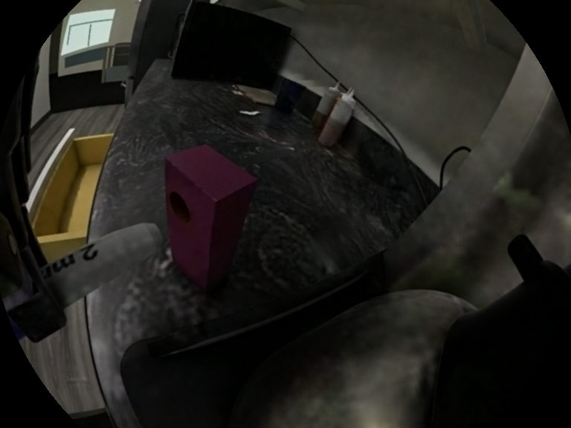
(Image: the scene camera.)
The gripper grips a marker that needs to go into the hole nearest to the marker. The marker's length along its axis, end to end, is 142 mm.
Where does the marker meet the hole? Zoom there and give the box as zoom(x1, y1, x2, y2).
zoom(10, 100, 270, 360)
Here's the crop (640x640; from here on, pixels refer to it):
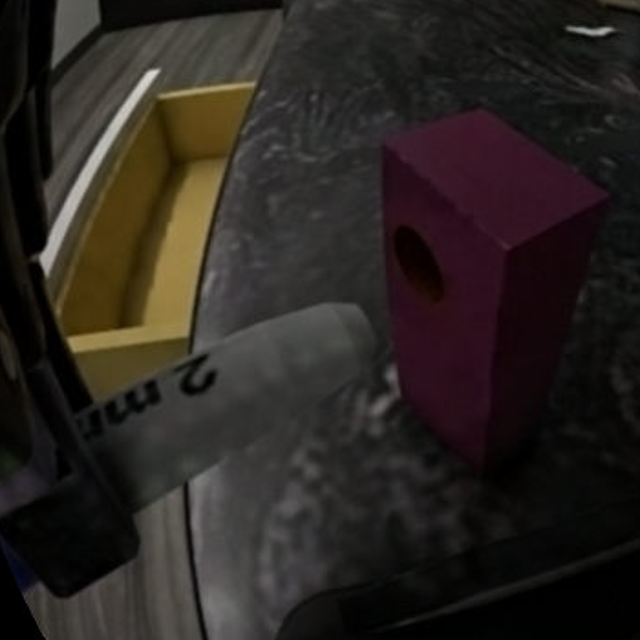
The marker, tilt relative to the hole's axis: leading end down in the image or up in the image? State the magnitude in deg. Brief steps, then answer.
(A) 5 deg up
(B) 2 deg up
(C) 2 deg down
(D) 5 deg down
Leading end at (364, 327)
50 mm back along its center line: (151, 441)
If it were straight, that would be at (165, 461)
The difference has a component of 25.0 px up in the image
At about 5.88 px/mm, that's 25.0 / 5.88 = 4.3 mm
Its rear end leans asin(4.3 / 50) = 5° that way, so its leading end points down in the image
Answer: D
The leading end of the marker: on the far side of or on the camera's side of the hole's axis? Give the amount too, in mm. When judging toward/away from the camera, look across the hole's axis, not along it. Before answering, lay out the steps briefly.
Leading end at (364, 327), hole at (417, 265)
Gap along the axis ≈ 23.3 mm
Pushed straight in, it lands at (449, 277)
Its miss has a component of 22.8 px towards the camera
Scale that way ≈ 1.79 px/mm
Offset = 22.8 / 1.79 = 12.7 mm
Answer: 12.7 mm to the camera's side
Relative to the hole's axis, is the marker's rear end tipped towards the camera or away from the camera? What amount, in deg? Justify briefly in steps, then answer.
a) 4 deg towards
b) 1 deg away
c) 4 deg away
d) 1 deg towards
If it were straight, the marker would be seen about 74° from end-on
It's seen about 70° from end-on
Its rear end leans 74 - 70 = 4° towards the camera, so its leading end points away from the camera
Answer: a
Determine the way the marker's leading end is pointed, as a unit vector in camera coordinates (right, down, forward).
[0.48, -0.34, 0.81]
